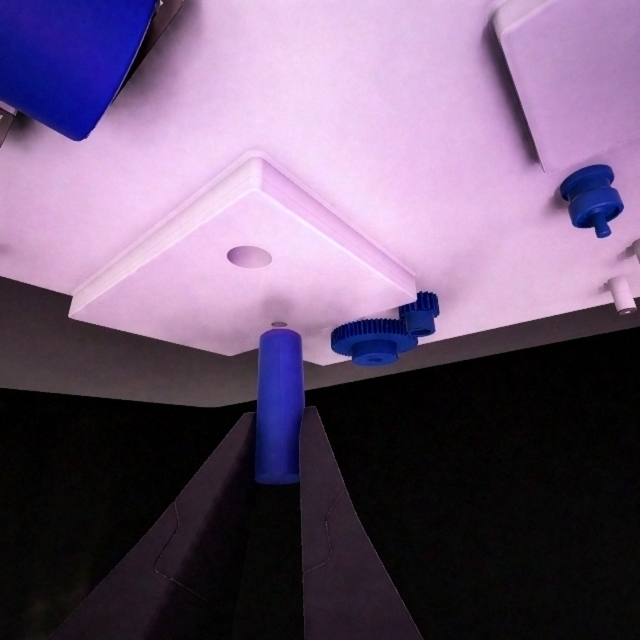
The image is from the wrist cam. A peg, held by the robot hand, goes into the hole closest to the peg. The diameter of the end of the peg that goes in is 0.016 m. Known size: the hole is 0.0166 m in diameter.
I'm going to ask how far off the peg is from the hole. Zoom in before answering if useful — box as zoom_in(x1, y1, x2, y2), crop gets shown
zoom_in(70, 160, 410, 500)
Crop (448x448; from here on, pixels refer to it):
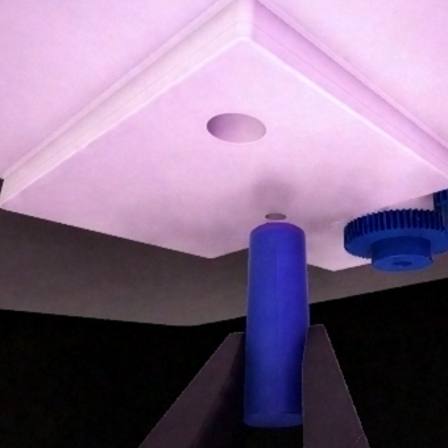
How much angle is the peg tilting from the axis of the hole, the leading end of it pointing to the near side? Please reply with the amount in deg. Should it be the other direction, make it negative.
-13.3
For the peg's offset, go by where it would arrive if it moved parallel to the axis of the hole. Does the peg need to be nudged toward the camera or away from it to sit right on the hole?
Toward it
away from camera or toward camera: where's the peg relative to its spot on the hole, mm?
away from camera, 7 mm
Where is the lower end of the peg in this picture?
[277, 235]
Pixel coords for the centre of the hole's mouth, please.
[236, 129]
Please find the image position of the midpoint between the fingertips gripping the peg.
[285, 335]
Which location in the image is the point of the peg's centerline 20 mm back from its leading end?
[277, 301]
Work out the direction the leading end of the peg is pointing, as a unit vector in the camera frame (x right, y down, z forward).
[-0.07, -0.82, 0.56]
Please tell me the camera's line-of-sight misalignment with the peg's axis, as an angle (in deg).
58.6
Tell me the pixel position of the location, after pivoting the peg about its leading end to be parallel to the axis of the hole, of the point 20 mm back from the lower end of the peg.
[276, 306]
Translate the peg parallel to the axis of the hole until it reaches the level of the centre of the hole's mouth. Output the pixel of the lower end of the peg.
[279, 144]
